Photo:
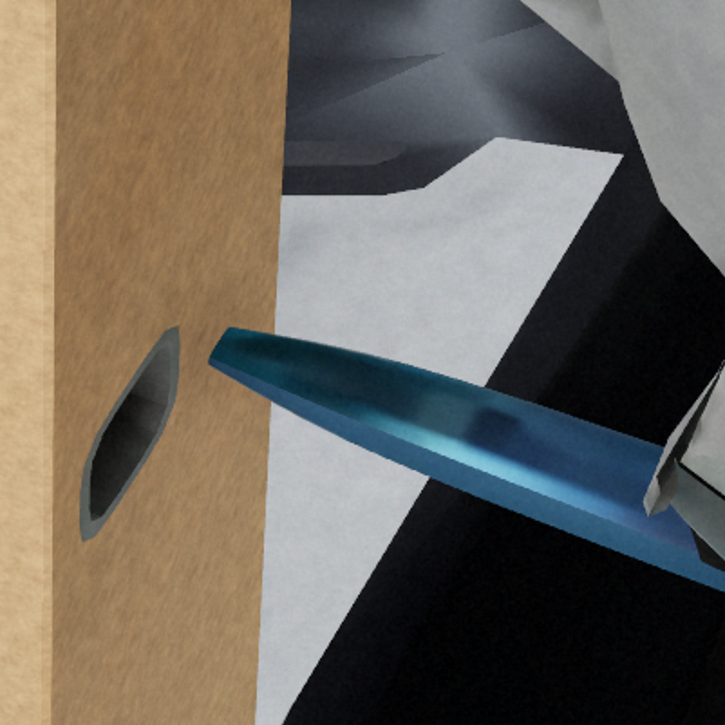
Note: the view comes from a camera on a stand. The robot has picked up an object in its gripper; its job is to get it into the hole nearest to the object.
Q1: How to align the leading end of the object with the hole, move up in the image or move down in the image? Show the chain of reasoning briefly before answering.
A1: Leading end at [219, 345], hole at [130, 433]
Gap along the axis ≈ 3.8 mm
Pushed straight in, it lands at [169, 327]
Its miss has a component of 112.7 px up in the image
Scale that way ≈ 14.52 px/mm
Offset = 112.7 / 14.52 = 7.8 mm
So: Down
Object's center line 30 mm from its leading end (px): [622, 492]
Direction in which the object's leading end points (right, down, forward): [-0.90, -0.33, 0.31]
